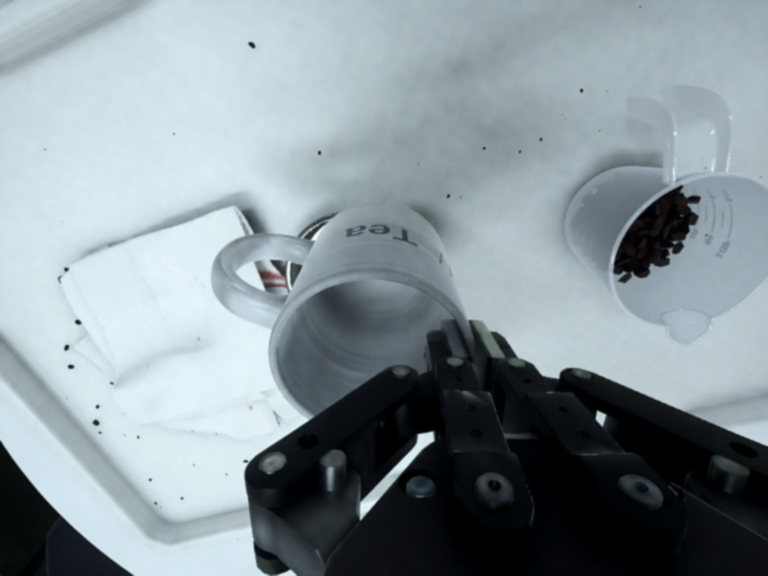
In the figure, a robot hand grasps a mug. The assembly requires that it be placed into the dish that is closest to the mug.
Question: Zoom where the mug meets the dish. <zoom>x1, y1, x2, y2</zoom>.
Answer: <zoom>260, 50, 580, 370</zoom>
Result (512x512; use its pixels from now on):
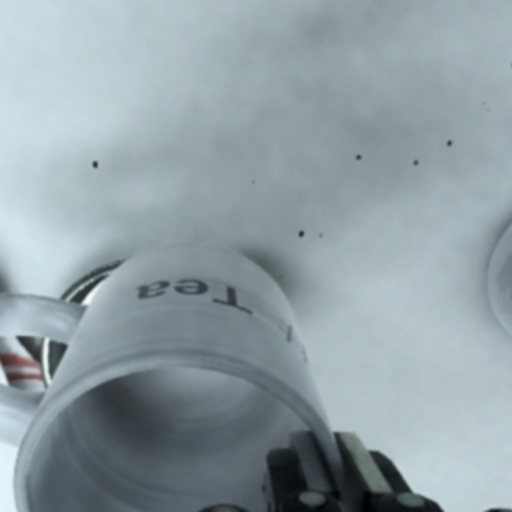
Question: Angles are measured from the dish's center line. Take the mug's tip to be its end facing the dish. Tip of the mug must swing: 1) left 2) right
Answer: 2
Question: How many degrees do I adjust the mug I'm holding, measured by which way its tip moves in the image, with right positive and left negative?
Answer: 2°
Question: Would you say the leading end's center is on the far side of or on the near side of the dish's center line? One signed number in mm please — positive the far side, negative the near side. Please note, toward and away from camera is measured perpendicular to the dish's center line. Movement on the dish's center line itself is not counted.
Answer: -24.3
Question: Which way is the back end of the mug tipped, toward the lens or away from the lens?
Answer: Away from the lens
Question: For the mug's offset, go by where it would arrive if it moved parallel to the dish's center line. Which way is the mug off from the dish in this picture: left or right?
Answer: right
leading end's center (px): (189, 346)
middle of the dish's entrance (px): (151, 369)
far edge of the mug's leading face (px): (170, 435)
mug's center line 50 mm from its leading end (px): (185, 413)
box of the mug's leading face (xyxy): [84, 241, 296, 436]
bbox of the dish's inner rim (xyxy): [49, 268, 253, 458]
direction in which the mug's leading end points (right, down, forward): [0.02, -0.46, 0.89]
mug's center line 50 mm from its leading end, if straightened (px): (182, 406)
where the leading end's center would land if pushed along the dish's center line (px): (192, 324)
